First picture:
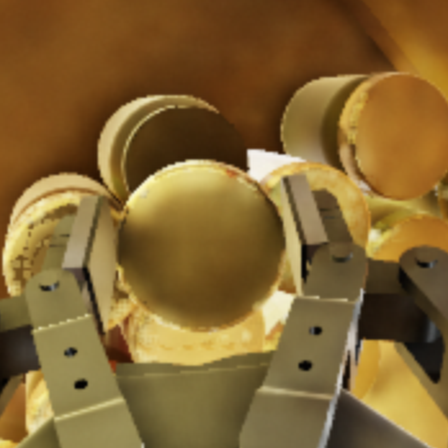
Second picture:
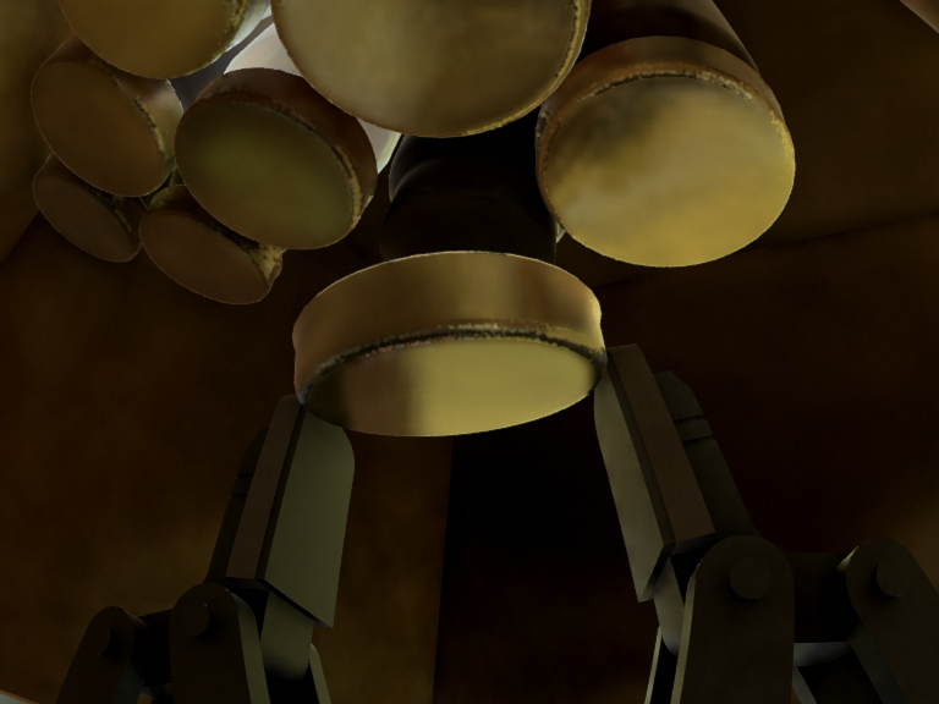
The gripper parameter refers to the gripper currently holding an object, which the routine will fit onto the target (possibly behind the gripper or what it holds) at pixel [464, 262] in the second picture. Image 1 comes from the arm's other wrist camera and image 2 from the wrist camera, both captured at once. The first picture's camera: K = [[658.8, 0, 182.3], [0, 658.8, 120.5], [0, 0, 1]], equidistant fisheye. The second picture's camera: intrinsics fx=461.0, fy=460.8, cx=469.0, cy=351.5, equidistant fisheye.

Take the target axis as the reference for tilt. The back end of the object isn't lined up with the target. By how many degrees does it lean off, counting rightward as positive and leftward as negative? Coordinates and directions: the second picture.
+16°
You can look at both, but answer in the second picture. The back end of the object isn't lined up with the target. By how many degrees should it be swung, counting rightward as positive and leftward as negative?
-16°
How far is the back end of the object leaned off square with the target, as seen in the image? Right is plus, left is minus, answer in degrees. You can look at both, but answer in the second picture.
16°
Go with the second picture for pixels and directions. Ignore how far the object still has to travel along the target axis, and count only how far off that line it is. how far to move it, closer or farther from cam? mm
farther, 20.4 mm
